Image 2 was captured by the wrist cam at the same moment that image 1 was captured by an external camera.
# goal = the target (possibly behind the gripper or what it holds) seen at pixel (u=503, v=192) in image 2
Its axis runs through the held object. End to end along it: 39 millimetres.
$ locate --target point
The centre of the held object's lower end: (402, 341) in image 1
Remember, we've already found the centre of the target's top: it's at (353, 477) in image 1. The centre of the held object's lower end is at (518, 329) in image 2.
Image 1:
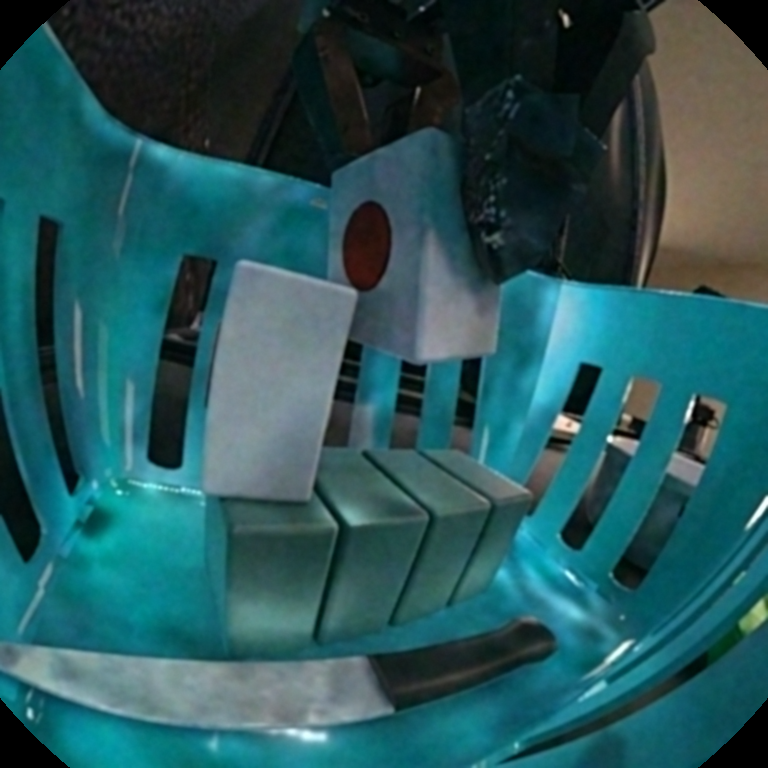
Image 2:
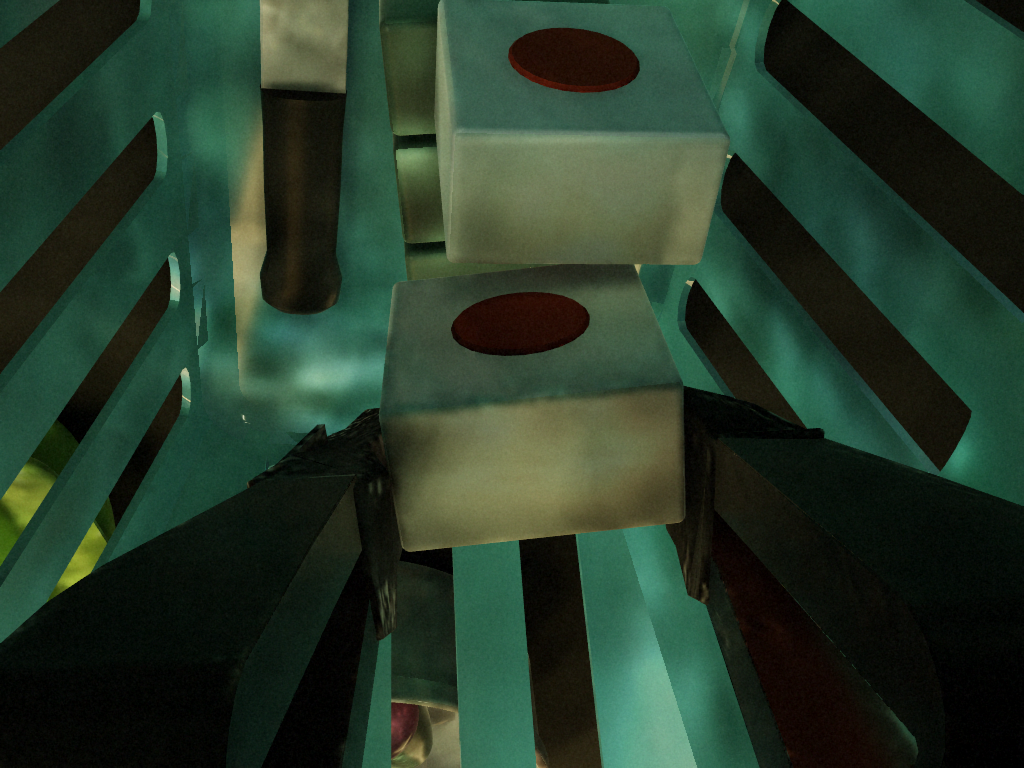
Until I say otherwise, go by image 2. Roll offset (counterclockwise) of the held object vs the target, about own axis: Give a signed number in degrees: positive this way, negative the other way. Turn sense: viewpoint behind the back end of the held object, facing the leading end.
3
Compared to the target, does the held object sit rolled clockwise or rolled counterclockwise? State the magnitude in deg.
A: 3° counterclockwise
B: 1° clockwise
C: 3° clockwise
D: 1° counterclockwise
A
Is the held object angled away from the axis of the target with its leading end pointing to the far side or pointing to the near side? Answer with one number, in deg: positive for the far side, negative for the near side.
15
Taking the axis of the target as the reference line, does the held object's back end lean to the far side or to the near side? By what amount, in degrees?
15° to the near side
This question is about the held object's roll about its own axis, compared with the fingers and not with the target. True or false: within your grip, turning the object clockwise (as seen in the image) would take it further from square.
False
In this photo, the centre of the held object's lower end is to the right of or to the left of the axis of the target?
Left
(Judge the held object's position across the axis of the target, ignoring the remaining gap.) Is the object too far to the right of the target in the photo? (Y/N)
N
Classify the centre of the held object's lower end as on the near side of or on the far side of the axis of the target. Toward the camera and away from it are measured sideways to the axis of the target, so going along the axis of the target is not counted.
Far side
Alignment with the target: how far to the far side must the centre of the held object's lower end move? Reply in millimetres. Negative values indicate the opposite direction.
-3.1
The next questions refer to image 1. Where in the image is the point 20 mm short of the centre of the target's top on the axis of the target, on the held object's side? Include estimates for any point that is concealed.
(374, 394)
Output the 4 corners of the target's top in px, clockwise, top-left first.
(289, 443), (355, 446), (433, 514), (349, 525)
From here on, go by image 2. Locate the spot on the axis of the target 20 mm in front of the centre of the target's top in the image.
(514, 262)
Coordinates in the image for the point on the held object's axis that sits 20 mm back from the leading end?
(527, 393)
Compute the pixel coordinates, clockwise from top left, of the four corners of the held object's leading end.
(391, 279), (632, 254), (637, 377), (410, 401)
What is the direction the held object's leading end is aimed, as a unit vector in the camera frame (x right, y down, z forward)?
[-0.06, -0.47, 0.88]
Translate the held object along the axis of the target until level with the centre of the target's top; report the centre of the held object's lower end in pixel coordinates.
(499, 208)
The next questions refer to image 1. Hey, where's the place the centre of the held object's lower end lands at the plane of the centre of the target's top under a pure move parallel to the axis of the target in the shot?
(366, 478)
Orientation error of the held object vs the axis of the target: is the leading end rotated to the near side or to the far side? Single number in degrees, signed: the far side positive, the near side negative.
10
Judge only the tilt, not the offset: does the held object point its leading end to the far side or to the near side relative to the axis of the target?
Far side
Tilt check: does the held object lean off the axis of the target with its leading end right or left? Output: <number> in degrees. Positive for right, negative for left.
11
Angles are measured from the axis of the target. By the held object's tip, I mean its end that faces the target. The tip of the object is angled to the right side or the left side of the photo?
It is angled to the right side.
